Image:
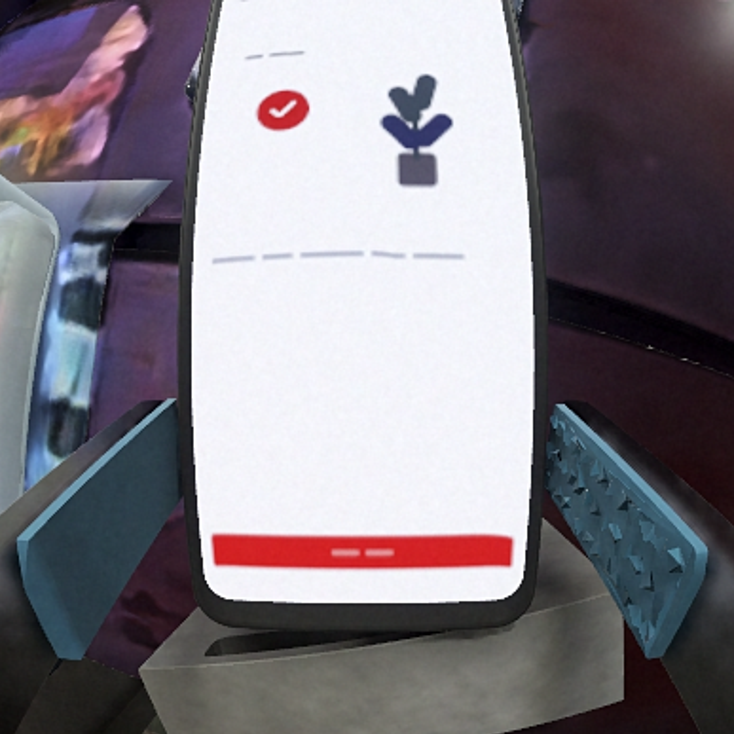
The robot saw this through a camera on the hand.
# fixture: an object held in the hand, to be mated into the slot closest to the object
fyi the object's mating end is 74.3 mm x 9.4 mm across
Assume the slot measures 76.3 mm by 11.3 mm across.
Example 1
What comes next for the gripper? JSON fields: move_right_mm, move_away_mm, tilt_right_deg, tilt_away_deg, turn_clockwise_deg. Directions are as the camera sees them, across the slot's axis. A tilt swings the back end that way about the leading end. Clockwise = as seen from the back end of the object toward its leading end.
{"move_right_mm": -4.6, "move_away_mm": 13.6, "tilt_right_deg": -12, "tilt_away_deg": 4, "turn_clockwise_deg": 4}

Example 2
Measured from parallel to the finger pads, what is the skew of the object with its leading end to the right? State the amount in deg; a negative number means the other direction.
0
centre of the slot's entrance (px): (344, 630)
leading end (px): (363, 625)
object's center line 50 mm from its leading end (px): (362, 393)
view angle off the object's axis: 62°
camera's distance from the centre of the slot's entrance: 12.3 cm
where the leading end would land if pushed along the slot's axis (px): (370, 650)
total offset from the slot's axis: 0.014 m
